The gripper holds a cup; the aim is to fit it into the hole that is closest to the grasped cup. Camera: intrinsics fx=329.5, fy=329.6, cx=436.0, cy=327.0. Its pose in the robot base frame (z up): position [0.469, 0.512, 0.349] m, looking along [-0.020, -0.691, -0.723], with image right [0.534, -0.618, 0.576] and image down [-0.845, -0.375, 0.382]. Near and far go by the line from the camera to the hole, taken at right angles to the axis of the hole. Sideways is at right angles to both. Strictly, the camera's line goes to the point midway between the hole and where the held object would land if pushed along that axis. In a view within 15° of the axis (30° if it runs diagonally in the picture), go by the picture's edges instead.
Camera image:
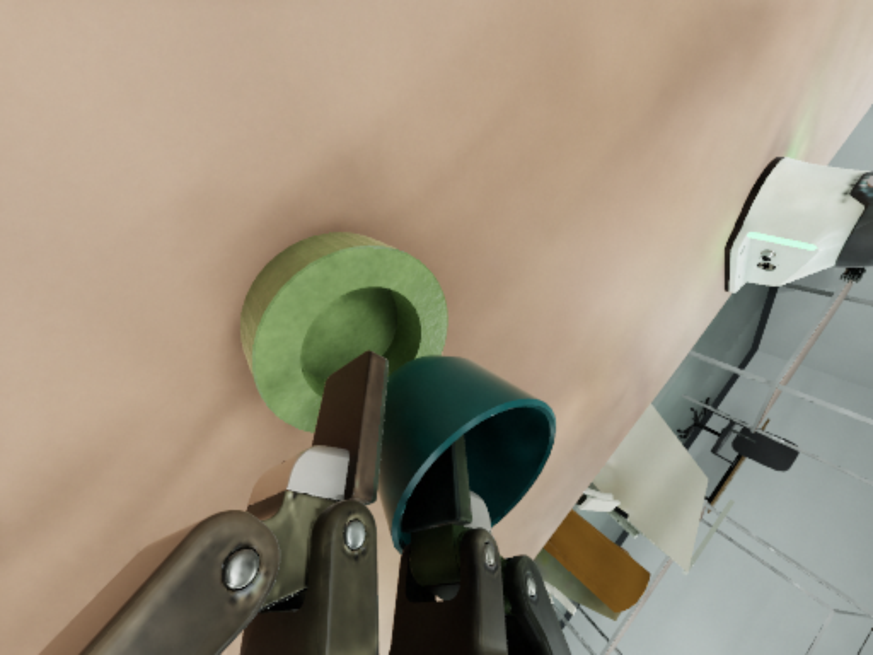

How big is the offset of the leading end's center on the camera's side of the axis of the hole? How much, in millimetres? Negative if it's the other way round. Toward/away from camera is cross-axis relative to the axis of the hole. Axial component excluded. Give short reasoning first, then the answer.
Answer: Leading end at (418, 400), hole at (367, 348)
Gap along the axis ≈ 34.1 mm
Pushed straight in, it lands at (381, 363)
Its miss has a component of 20.6 px away from the camera
Scale that way ≈ 1.62 px/mm
Offset = 20.6 / 1.62 = 12.7 mm
So: -12.7
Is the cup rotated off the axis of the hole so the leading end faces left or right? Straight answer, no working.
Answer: Right
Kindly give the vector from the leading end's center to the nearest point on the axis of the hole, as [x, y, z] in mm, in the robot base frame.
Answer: [3.9, 12.1, 0.0]
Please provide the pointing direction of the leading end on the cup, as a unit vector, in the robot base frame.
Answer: [0.08, -0.03, -1.00]
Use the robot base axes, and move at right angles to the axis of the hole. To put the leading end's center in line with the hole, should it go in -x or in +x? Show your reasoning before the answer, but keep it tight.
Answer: Move right ≈ 0.1 mm, along [0.95, -0.30, 0.00]
Move away from the camera ≈ -12.7 mm, along [-0.30, -0.95, 0.00]
x: 0.1 × 0.95 + -12.7 × -0.3 = 3.9 mm
So: +x
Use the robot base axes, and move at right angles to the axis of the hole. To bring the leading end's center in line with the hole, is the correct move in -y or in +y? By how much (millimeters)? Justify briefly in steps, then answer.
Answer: Move right ≈ 0.1 mm, along [0.95, -0.30, 0.00]
Move away from the camera ≈ -12.7 mm, along [-0.30, -0.95, 0.00]
y: 0.1 × -0.3 + -12.7 × -0.95 = 12.0 mm
So: 12.0 mm +y
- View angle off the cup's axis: 49°
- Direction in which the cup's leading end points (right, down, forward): [-0.52, -0.43, 0.74]
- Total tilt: 5°
